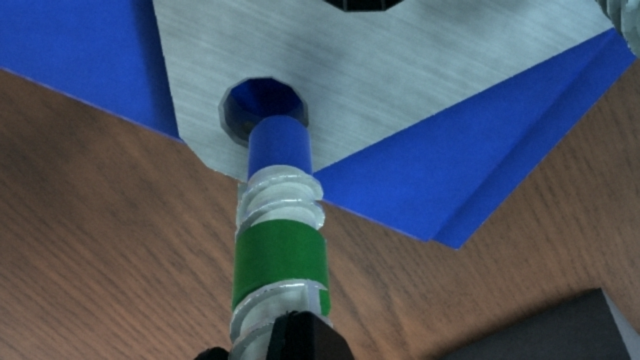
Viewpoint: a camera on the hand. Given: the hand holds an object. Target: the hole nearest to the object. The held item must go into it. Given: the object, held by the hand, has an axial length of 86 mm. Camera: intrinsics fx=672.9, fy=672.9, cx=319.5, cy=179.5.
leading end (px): x=279, y=133
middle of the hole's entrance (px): x=263, y=115
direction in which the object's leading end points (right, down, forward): [-0.05, -0.70, 0.72]
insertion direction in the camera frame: [0.01, -0.63, 0.78]
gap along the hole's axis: 3 mm
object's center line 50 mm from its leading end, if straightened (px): x=266, y=275
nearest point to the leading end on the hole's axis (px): x=262, y=121
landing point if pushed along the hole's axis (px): x=280, y=127
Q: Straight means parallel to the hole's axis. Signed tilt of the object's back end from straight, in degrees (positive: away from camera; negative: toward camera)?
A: +5°
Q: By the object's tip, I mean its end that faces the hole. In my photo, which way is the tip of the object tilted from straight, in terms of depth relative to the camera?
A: Toward the camera
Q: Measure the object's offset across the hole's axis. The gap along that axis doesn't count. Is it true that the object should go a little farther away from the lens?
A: No
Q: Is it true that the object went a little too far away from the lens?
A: Yes
